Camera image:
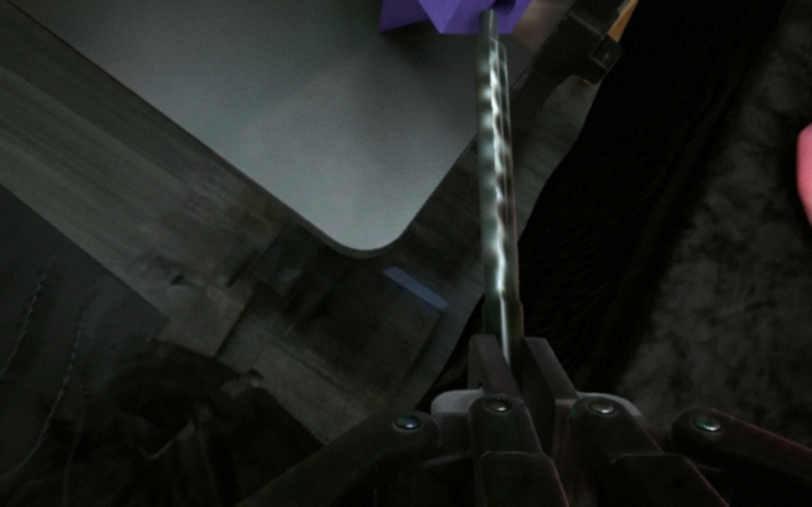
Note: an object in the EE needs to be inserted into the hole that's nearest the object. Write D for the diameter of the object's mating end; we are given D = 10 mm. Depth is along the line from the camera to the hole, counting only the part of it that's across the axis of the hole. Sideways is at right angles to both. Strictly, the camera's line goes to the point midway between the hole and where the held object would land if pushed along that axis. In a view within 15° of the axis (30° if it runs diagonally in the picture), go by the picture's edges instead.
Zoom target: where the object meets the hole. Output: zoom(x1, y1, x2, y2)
zoom(440, 0, 610, 170)
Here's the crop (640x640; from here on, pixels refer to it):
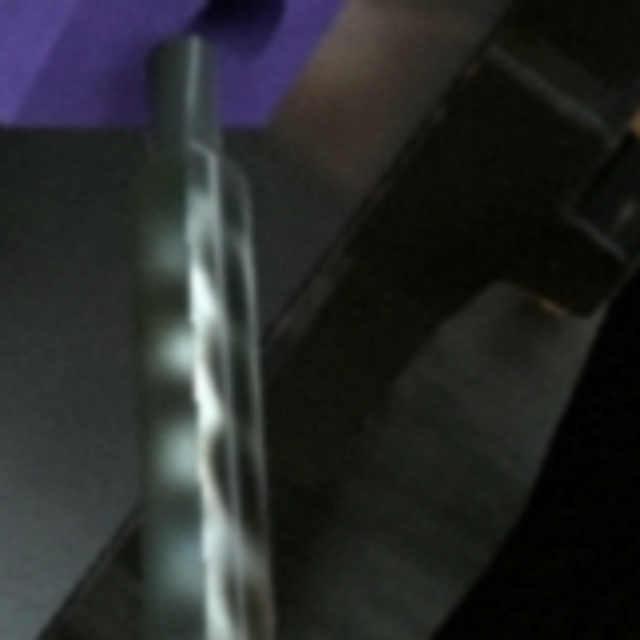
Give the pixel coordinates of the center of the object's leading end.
(180,58)
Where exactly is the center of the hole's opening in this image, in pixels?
(226,35)
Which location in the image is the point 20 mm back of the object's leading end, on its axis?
(190,263)
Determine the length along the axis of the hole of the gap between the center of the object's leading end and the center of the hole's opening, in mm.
3
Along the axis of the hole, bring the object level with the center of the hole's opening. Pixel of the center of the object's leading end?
(162,33)
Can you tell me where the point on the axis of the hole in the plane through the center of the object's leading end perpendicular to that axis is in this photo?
(244,60)
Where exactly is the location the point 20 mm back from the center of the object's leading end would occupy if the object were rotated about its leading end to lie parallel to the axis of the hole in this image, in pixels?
(299,227)
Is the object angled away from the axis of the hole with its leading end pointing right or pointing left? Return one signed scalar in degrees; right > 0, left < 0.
26
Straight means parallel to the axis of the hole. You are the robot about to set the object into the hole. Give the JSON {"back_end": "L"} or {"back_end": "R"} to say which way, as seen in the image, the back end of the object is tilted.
{"back_end": "L"}
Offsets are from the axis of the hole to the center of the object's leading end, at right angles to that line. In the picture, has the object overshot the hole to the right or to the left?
It has overshot to the left.
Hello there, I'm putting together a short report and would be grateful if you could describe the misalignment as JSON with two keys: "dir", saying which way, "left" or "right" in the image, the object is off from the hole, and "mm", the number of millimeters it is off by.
{"dir": "left", "mm": 4}
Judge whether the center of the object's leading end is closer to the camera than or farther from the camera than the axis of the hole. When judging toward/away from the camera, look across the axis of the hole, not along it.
closer
